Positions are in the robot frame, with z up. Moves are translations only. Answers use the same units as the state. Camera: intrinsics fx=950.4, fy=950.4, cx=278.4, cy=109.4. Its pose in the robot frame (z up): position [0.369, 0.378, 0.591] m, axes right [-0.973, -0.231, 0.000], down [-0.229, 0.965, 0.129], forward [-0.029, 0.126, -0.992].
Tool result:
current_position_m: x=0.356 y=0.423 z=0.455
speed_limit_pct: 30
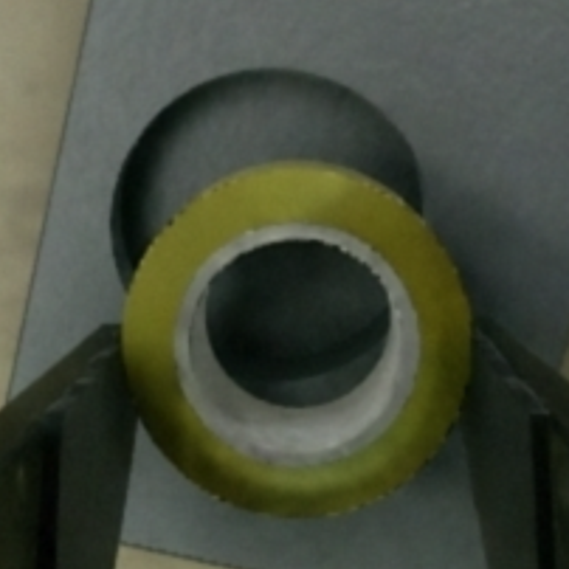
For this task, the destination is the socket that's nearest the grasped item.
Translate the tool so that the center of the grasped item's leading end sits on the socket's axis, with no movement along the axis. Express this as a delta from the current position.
x=0.007 y=-0.010 z=0.000
